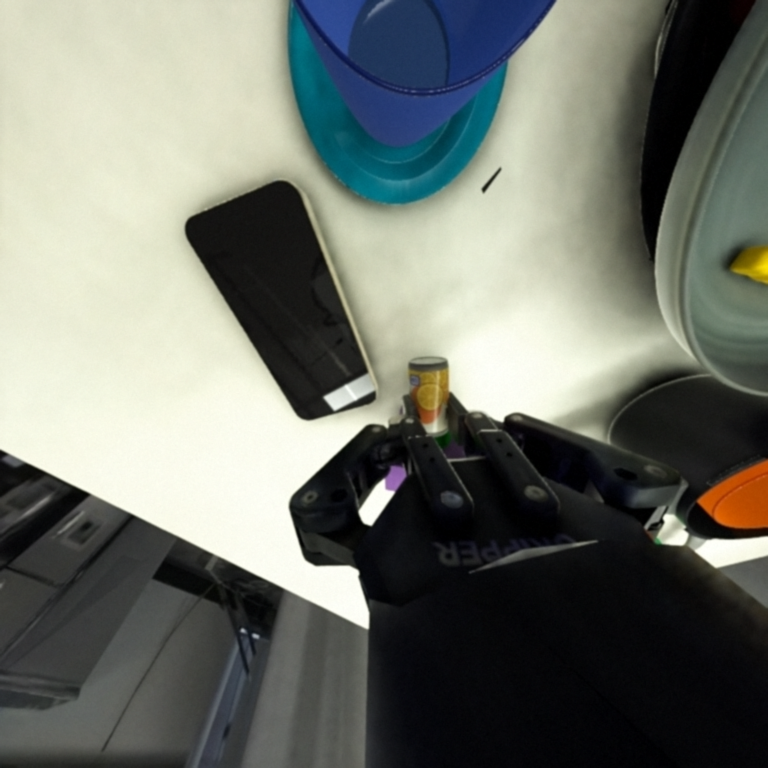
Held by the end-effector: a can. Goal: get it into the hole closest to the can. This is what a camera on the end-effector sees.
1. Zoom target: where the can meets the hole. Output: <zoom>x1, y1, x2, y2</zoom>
<zoom>390, 320, 530, 460</zoom>
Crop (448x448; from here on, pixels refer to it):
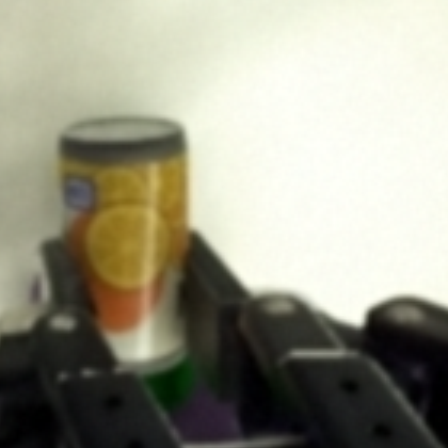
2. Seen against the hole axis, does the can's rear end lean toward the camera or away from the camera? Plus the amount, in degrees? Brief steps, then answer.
If it were straight, the can would be seen about 50° from end-on
It's seen about 62° from end-on
Its rear end leans 62 - 50 = 12° away from the camera, so its leading end points toward the camera
=> Away, 12°
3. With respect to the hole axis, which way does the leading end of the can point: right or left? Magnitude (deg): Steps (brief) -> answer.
Leading end at [126, 346]
50 mm back along its center line: [121, 132]
If it were straight, that would be at [139, 149]
The difference has a component of 19.2 px left
At about 5.01 px/mm, that's 19.2 / 5.01 = 3.8 mm
Its rear end leans asin(3.8 / 50) = 4° that way, so its leading end points right
=> Right, 4°
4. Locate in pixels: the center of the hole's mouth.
[123, 368]
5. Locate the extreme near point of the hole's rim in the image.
[120, 412]
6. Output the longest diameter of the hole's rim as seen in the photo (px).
125 px
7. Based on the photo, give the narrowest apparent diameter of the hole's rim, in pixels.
83 px
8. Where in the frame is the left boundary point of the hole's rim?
[62, 361]
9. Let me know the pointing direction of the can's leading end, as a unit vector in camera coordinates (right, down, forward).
[0.07, 0.96, 0.28]
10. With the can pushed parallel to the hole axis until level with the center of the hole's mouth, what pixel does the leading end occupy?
[124, 368]
